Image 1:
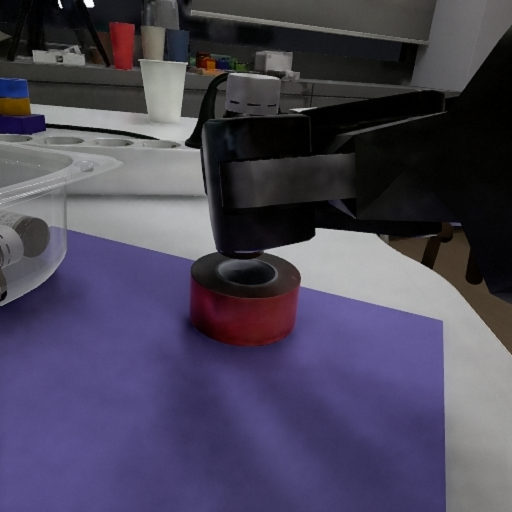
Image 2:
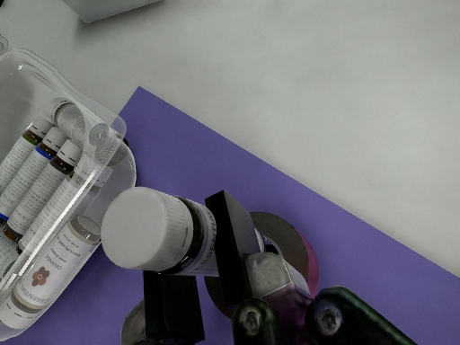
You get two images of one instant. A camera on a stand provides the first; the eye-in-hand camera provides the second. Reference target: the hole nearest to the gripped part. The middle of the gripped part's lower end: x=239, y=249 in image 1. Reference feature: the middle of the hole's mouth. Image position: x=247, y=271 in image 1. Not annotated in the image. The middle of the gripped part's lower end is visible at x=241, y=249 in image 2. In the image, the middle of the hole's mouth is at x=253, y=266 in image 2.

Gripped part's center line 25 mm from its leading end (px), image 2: x=218, y=244
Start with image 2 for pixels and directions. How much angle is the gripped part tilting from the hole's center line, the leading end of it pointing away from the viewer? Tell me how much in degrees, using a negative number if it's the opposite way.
1
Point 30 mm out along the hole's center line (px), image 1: x=252, y=210
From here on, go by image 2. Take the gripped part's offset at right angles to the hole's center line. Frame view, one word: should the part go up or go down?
down
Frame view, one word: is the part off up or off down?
up
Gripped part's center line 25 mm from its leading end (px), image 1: x=244, y=199
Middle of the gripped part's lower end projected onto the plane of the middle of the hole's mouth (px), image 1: x=238, y=265
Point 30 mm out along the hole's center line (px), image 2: x=227, y=259
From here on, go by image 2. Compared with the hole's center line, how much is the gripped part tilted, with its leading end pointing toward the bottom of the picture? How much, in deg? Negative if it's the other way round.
-3
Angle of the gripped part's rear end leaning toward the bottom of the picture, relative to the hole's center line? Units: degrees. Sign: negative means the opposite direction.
3
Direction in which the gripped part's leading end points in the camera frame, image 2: [0.40, 0.27, 0.88]
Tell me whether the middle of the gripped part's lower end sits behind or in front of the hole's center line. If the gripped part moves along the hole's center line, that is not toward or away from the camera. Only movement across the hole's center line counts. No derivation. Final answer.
Behind
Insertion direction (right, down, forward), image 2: [0.40, 0.32, 0.86]
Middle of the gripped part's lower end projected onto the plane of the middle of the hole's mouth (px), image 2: x=248, y=252
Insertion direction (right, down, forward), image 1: [-0.08, 0.91, 0.40]
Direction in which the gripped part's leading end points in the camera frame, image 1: [-0.09, 0.89, 0.44]
